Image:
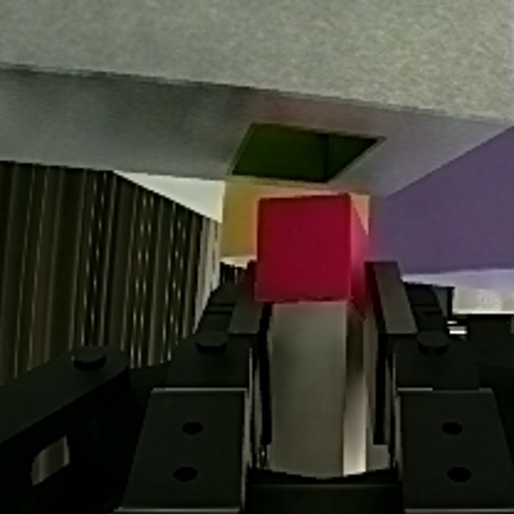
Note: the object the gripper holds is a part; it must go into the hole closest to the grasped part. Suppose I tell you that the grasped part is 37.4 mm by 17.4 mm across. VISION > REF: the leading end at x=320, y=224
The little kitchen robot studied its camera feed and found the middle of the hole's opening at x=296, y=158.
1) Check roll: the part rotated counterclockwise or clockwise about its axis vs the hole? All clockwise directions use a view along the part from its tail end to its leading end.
Counterclockwise
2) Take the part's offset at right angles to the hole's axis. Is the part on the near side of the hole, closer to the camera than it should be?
No
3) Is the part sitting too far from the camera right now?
Yes
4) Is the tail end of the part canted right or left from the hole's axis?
Right
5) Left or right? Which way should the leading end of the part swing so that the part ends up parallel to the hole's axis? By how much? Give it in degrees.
Right, 3°
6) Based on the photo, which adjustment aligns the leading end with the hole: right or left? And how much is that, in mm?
Left, 5.6 mm
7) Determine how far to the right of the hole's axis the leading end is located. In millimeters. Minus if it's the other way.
5.6
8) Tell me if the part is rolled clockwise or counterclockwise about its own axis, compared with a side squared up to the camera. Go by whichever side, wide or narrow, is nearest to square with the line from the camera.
Counterclockwise
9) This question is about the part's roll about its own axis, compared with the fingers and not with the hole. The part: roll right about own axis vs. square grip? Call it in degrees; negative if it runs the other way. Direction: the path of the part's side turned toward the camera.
-10
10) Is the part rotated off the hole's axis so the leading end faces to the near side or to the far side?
Far side
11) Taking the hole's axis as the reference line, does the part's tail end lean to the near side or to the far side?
Near side
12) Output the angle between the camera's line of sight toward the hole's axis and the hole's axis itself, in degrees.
77°
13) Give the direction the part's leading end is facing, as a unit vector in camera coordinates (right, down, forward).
[-0.01, -0.94, 0.33]
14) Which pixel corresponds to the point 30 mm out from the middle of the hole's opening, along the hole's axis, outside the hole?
x=287, y=313
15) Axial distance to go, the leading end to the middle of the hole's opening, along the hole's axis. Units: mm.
11.0 mm
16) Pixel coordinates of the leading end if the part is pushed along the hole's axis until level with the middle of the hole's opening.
x=323, y=172
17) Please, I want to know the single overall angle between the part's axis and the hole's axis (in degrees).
9°
